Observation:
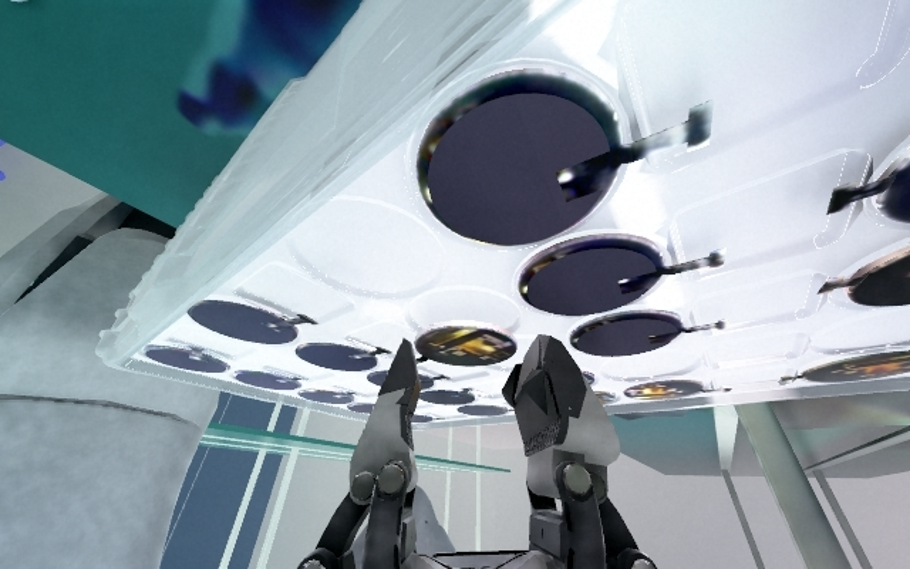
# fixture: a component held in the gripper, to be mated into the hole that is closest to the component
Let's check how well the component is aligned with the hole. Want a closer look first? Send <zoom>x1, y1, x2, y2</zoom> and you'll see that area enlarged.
<zoom>350, 250, 580, 480</zoom>
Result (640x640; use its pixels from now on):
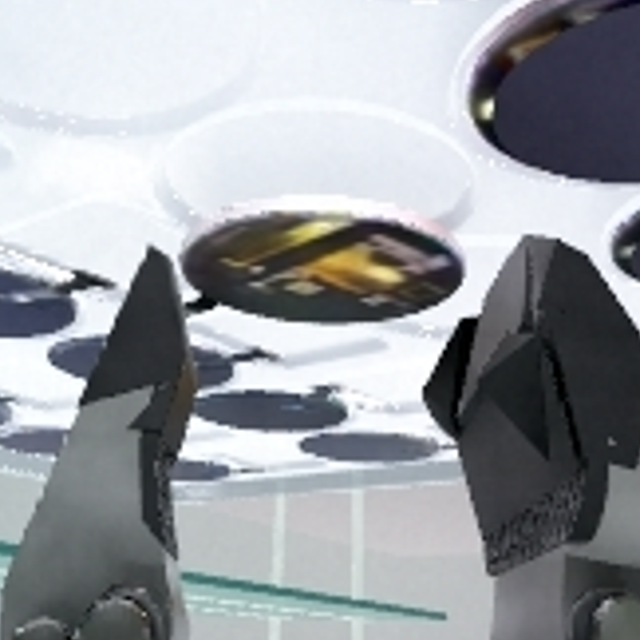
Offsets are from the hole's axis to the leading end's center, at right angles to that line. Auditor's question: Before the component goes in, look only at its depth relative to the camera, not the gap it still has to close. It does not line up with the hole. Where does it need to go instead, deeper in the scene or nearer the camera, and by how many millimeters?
Nearer the camera, 12.4 mm
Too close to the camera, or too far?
Too far.
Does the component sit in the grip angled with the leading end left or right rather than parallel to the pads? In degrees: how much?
Can't tell exactly from this view: somewhere between 28 degrees left and 9 degrees right. A closer look or another angle would help.
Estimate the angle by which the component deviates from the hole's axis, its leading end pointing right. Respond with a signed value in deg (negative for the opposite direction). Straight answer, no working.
0
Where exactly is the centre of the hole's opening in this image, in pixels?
[315, 197]
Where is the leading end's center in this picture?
[321, 259]
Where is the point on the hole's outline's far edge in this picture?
[314, 261]
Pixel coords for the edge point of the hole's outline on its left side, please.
[156, 192]
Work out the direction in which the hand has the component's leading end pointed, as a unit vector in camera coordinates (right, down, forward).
[0.04, -0.83, 0.56]
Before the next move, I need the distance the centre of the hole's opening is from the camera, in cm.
13.3 cm
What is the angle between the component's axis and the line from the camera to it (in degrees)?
67
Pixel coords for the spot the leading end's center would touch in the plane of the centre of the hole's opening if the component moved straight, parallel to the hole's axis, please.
[322, 232]
